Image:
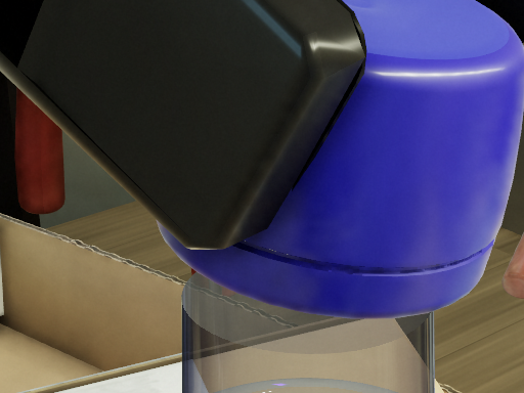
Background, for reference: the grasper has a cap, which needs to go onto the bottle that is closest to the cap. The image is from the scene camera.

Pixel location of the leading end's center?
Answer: (322, 243)
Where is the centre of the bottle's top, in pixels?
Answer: (308, 294)
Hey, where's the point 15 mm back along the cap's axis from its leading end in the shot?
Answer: (347, 82)
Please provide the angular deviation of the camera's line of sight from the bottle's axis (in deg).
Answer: 64
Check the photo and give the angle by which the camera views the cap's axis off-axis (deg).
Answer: 65
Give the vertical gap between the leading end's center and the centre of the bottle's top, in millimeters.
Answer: 6
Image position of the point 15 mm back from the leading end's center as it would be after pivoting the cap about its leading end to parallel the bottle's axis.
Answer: (322, 79)
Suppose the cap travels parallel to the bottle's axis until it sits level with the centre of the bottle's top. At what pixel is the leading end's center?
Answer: (322, 299)
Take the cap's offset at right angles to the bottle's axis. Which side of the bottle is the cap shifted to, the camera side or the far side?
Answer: The camera side, 1 mm.
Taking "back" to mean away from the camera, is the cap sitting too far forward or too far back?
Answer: too far forward
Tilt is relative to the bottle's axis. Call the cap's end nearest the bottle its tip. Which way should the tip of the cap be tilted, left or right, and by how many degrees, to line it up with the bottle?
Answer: Right, 8 degrees
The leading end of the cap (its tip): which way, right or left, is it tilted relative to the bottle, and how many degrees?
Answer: Left, 8°
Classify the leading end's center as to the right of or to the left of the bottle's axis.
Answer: right
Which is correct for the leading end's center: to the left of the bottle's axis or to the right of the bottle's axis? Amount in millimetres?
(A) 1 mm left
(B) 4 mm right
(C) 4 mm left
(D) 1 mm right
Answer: D
